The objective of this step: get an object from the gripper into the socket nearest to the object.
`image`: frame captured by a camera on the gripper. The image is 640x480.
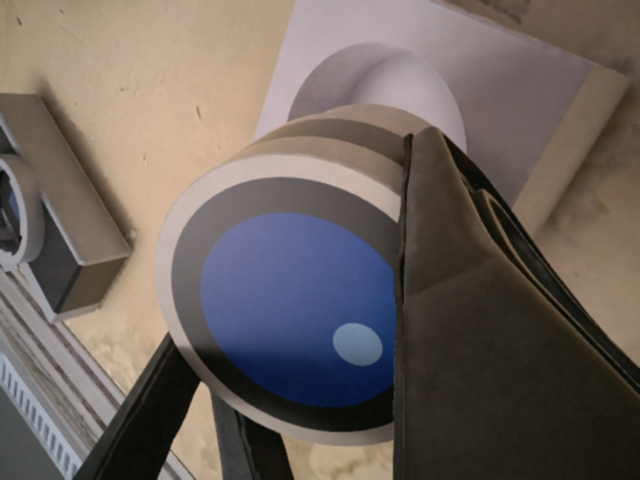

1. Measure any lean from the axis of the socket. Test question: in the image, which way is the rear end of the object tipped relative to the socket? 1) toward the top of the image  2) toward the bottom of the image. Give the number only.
2

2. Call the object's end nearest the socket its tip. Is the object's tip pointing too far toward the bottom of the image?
No

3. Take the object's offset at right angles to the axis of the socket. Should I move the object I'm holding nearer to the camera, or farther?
I should move it farther.

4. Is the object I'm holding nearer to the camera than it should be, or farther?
It's nearer than it should be.

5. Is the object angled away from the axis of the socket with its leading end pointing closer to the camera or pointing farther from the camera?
Farther

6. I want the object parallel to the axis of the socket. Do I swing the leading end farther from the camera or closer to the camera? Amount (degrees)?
16° closer

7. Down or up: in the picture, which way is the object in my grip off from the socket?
down

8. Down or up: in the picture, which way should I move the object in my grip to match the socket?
up

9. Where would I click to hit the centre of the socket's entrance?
(364, 155)

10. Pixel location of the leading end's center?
(369, 209)

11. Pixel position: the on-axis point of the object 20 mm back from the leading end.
(345, 246)

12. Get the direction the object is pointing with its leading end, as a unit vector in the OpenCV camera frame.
[0.31, -0.42, 0.85]

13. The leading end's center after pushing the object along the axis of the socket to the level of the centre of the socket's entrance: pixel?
(416, 198)
